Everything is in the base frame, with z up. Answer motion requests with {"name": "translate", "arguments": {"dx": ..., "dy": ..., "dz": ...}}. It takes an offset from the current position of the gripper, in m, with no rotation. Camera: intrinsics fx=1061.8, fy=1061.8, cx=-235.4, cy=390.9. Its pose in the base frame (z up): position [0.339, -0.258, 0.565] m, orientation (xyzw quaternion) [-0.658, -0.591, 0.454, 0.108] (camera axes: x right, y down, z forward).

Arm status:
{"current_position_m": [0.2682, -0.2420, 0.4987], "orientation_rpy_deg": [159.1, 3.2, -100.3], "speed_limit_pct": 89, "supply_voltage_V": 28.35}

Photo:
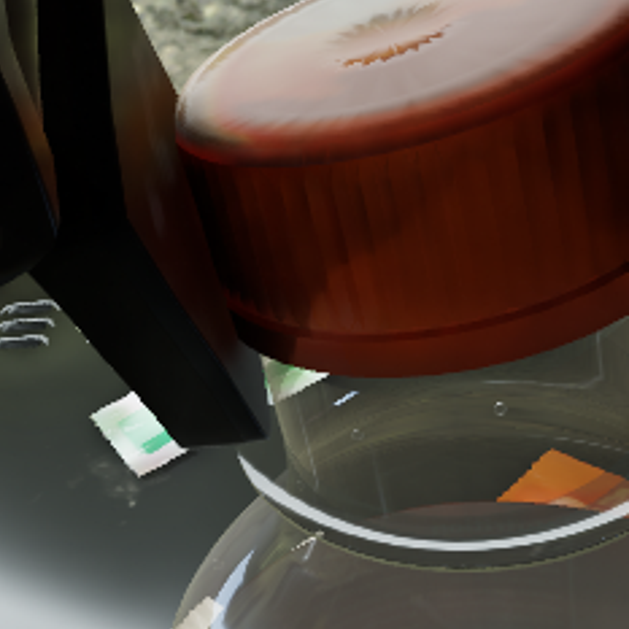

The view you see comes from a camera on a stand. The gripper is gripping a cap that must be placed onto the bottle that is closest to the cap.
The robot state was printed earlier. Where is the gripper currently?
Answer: [0.2682, -0.2420, 0.4987]
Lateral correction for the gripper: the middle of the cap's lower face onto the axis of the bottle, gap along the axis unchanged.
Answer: {"name": "translate", "arguments": {"dx": 0.0000, "dy": -0.0005, "dz": 0.0000}}
